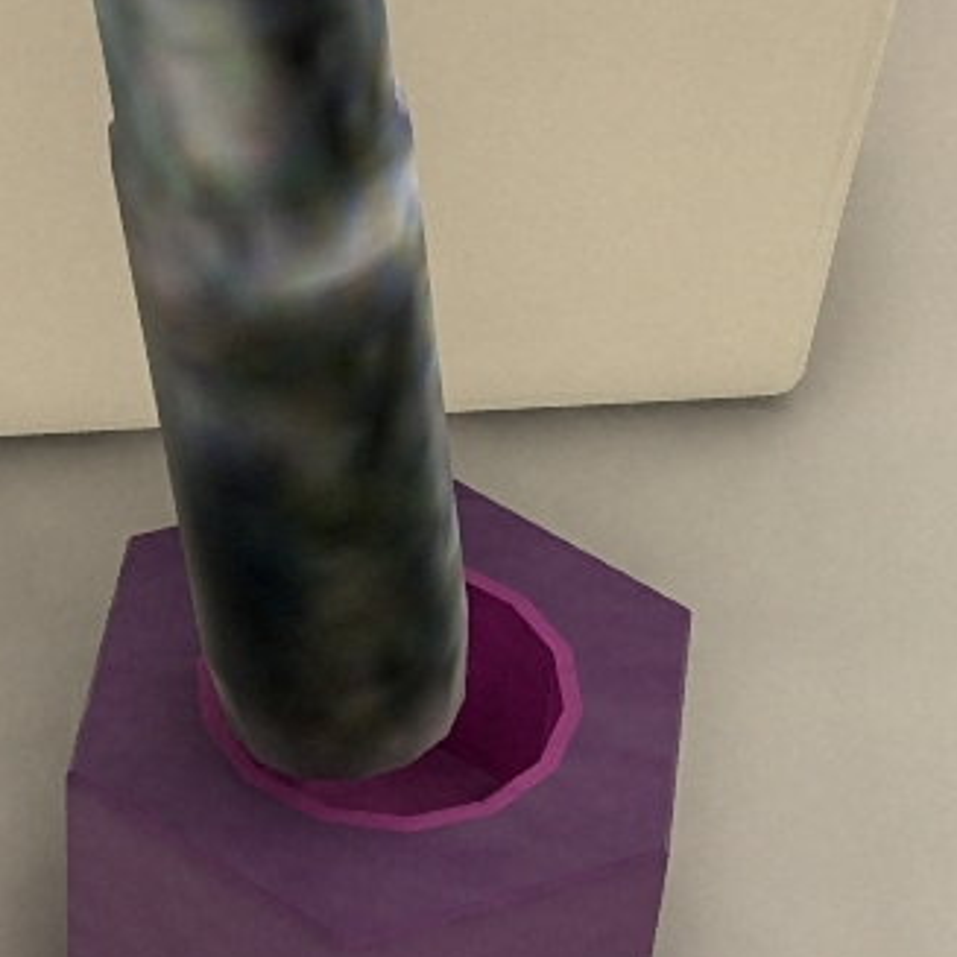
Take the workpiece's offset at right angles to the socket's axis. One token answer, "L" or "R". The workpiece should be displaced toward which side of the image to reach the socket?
R
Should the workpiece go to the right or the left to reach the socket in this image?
The right
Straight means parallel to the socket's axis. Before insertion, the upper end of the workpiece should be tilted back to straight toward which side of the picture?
Right
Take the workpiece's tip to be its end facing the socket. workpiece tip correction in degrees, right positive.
-9
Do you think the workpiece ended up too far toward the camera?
Yes
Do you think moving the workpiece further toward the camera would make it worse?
Yes
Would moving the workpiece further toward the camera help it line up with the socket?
No
